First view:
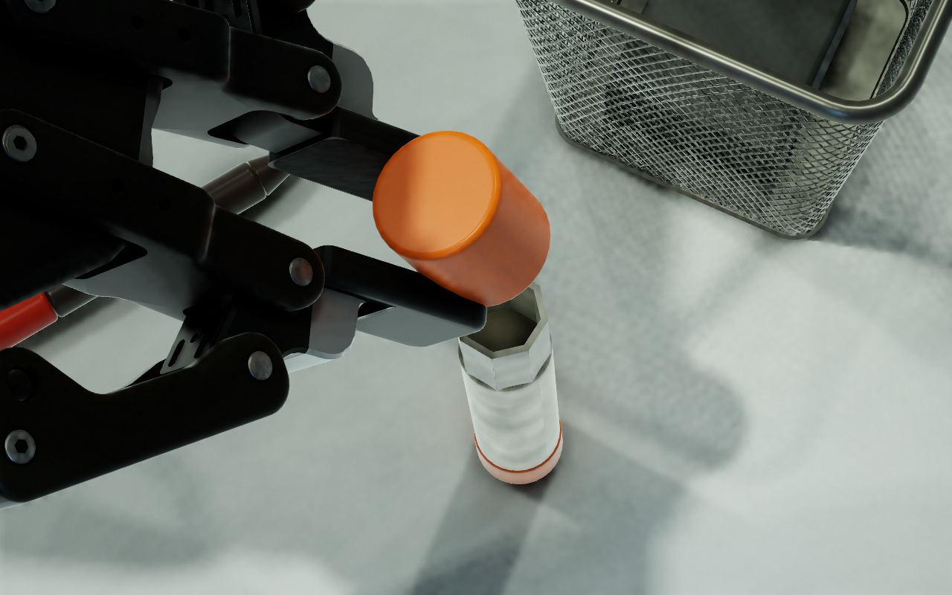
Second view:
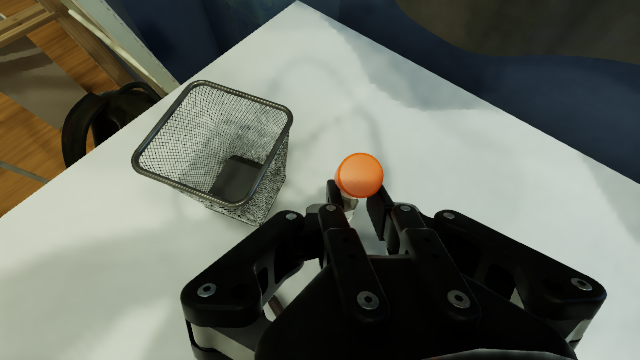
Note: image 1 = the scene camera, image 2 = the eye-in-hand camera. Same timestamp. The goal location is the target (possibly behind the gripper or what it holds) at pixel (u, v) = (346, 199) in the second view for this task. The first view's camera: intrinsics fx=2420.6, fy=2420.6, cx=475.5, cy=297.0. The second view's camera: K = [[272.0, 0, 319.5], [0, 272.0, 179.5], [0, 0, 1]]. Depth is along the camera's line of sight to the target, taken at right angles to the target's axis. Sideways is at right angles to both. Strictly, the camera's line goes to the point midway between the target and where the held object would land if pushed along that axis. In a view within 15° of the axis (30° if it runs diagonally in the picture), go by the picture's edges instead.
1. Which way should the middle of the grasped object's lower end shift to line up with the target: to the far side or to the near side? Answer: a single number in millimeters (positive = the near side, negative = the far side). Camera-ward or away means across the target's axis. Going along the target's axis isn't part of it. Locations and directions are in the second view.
-0.2
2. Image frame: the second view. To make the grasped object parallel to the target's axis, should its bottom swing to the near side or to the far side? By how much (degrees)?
near side, 18.2 deg
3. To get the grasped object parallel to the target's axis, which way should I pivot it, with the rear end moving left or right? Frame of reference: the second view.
left
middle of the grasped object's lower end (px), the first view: (490, 246)
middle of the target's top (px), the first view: (499, 313)
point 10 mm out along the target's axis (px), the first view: (497, 296)
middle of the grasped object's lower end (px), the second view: (353, 179)
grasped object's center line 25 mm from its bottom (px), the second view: (360, 175)
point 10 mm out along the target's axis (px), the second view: (347, 195)
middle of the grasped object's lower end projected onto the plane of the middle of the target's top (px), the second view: (346, 200)
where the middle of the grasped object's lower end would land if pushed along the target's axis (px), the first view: (498, 313)
